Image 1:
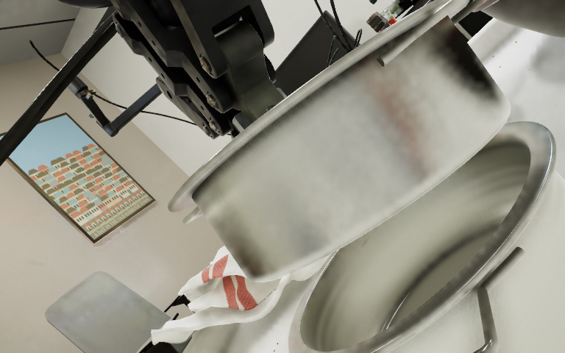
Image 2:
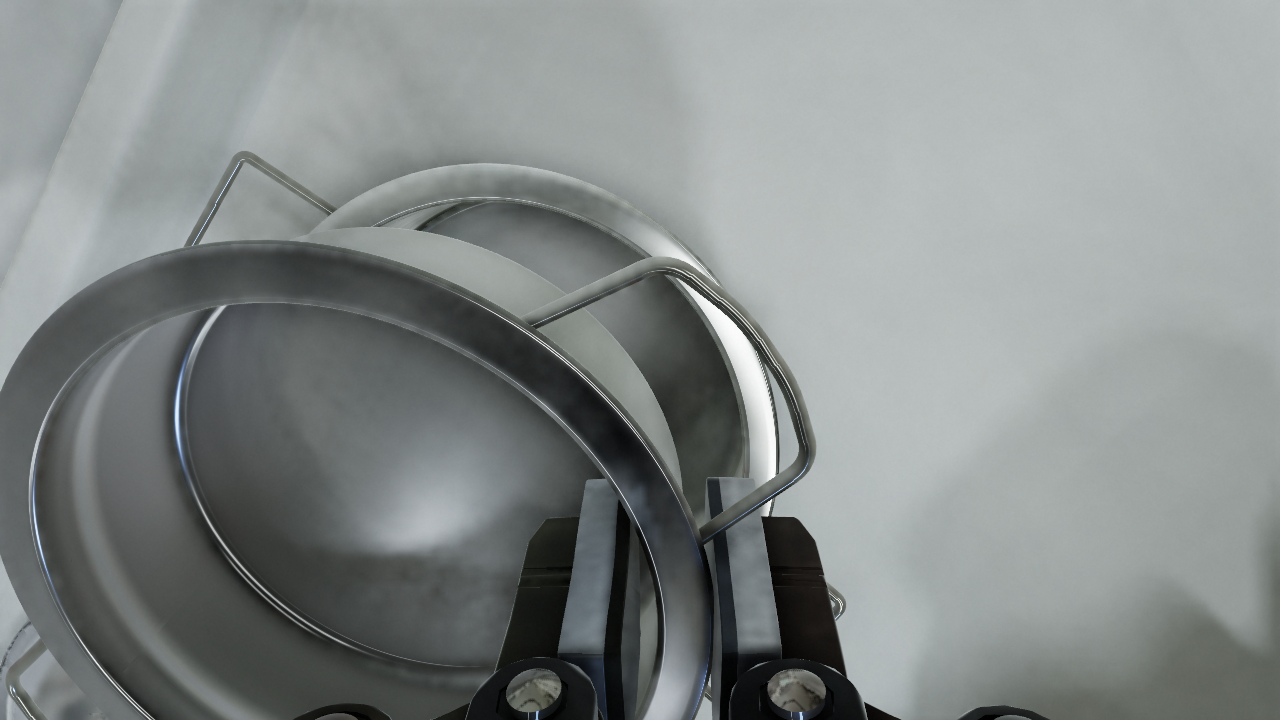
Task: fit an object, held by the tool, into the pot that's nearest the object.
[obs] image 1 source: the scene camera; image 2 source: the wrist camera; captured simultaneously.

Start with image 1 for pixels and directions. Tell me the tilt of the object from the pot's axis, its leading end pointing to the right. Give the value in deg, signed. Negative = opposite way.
-10
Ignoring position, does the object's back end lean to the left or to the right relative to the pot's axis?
right
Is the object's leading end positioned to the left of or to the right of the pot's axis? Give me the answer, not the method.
right
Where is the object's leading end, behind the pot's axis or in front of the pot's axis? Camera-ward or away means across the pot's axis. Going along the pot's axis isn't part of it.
in front
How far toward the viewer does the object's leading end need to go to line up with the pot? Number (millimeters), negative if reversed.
-7.3
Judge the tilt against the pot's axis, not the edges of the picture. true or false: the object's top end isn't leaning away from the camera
false
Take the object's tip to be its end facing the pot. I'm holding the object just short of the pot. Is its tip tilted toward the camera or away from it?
Toward the camera.
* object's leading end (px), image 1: (372, 196)
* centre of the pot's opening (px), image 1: (399, 233)
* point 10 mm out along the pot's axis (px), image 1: (376, 211)
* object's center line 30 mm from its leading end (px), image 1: (313, 111)
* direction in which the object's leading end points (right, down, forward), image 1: [0.57, 0.82, -0.02]
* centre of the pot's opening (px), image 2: (497, 449)
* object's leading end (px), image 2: (421, 477)
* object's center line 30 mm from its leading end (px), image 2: (339, 601)
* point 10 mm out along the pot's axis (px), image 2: (478, 470)
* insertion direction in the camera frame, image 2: [0.15, -0.25, 0.96]
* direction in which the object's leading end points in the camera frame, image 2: [0.14, -0.43, 0.89]
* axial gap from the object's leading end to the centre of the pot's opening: 15.9 mm
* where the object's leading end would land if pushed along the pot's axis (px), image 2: (455, 444)
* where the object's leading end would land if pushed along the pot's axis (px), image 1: (410, 234)
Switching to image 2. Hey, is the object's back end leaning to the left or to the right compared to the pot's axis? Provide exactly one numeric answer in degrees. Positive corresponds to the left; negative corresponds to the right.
0
